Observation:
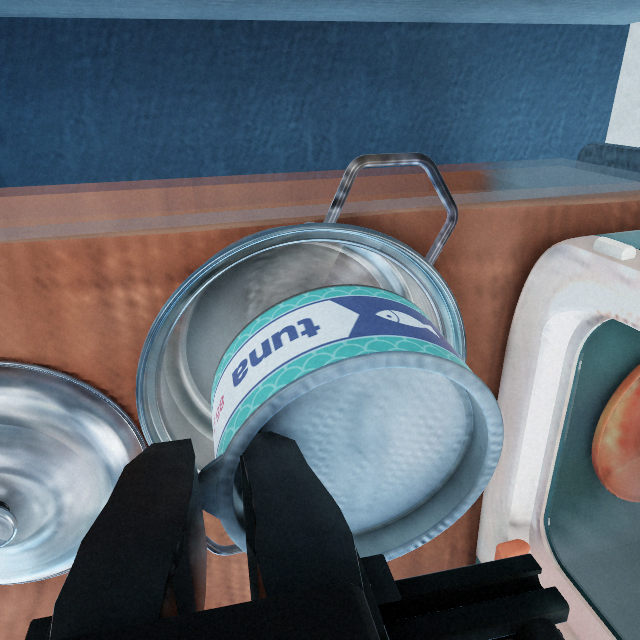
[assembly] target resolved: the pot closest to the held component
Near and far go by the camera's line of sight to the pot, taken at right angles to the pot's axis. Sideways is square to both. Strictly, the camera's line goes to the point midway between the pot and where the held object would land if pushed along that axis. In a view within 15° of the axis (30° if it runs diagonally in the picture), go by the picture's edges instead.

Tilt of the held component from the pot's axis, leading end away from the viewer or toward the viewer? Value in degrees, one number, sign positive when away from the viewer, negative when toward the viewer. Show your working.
If it were straight, the held component would be seen about 36° from end-on
It's seen about 41° from end-on
Its tail end leans 41 - 36 = 5° away from the viewer, so its leading end points toward the viewer
Final answer: -5

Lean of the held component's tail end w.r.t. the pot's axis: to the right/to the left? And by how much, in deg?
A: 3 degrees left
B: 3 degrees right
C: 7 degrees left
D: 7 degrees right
A

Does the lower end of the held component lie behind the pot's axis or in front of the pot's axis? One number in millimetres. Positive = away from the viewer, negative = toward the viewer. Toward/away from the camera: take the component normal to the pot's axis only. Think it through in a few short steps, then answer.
Leading end at (331, 389), pot at (314, 389)
Gap along the axis ≈ 13.4 mm
Pushed straight in, it lands at (319, 365)
Its miss has a component of 19.4 px toward the viewer
Scale that way ≈ 2.79 px/mm
Offset = 19.4 / 2.79 = 7.0 mm
Final answer: -7.0

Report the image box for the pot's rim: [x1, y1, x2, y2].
[144, 233, 462, 514]

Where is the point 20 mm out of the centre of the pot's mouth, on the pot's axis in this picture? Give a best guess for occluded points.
(331, 429)

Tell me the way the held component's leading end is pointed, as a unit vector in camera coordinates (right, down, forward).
[-0.23, -0.49, 0.84]

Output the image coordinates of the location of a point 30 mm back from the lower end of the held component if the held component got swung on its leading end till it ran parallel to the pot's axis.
(367, 461)
